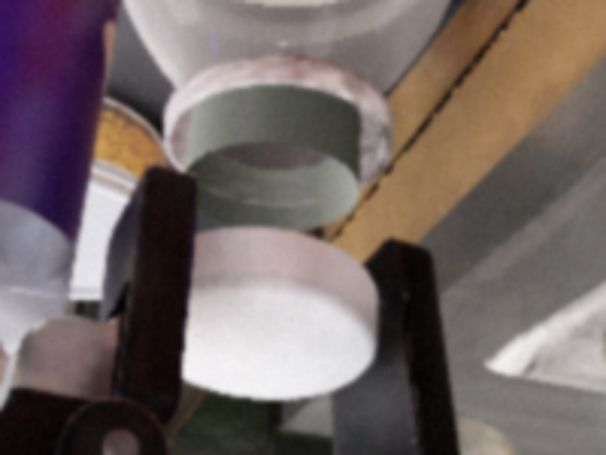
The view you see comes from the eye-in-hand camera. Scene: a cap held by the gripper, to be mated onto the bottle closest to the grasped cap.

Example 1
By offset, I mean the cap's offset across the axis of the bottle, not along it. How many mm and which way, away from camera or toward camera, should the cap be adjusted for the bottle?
10 mm toward the camera.
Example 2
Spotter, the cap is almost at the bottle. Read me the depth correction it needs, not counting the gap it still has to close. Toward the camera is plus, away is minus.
+10 mm
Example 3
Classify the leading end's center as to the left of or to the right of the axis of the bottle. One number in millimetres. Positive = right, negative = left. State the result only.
-1
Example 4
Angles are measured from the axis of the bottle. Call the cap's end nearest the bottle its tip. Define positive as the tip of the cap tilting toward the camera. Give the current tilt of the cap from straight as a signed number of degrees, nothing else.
-8
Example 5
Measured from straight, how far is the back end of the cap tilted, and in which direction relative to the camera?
8°, toward the camera
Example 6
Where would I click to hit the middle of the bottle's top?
(277, 151)
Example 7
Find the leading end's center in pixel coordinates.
(260, 294)
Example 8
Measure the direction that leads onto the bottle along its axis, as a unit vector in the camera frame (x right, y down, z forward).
[0.09, -0.88, 0.46]
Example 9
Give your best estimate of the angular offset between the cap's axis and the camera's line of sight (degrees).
58
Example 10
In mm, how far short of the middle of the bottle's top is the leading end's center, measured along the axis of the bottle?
19 mm
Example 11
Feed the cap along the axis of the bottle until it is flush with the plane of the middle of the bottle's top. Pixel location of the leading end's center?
(268, 184)
